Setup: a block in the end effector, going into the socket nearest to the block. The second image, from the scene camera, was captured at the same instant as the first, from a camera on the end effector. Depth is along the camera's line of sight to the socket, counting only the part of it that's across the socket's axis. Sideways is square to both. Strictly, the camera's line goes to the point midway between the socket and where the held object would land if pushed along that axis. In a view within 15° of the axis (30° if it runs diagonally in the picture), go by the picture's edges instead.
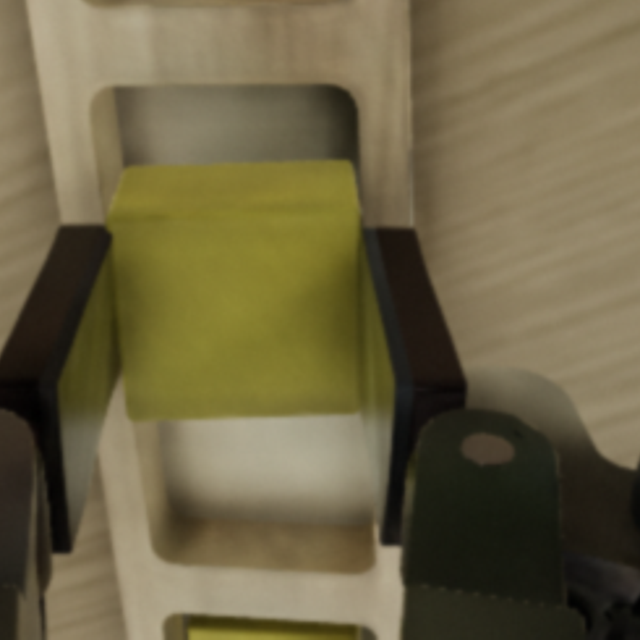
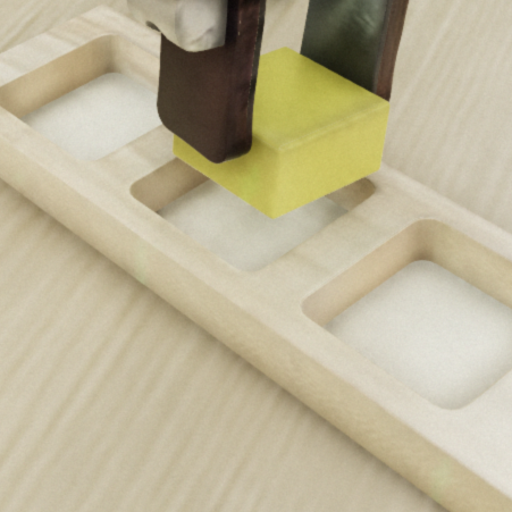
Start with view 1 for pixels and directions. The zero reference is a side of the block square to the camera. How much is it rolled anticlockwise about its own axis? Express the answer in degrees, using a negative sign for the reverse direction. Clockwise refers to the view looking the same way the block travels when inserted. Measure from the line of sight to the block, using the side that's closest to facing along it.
7

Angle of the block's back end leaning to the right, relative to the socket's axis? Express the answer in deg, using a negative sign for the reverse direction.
7

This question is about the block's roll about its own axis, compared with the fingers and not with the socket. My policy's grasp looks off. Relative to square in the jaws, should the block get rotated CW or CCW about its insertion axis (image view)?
CW

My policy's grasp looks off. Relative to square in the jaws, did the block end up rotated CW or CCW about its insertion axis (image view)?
CCW

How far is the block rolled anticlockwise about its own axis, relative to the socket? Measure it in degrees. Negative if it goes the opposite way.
-1

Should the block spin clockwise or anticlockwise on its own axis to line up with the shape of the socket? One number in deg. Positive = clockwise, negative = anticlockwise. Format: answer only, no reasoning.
-1

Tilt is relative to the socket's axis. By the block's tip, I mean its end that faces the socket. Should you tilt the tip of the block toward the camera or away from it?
toward

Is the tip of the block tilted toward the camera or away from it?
away

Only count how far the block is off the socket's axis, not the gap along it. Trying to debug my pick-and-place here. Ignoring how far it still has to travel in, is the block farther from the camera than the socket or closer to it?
Farther

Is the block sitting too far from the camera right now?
Yes

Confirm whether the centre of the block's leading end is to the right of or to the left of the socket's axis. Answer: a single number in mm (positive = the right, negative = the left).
4.4

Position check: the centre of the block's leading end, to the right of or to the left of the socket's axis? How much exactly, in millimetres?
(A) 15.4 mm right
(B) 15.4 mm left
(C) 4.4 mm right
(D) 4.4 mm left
C
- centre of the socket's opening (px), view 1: (230, 209)
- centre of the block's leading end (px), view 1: (243, 259)
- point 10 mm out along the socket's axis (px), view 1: (217, 241)
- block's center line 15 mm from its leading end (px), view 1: (238, 315)
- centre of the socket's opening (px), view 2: (251, 188)
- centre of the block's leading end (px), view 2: (275, 163)
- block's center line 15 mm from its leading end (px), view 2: (282, 100)
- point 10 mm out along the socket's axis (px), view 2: (251, 151)
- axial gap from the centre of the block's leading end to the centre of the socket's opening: 7.5 mm
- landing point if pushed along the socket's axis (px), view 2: (275, 191)
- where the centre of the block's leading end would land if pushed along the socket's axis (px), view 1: (252, 235)
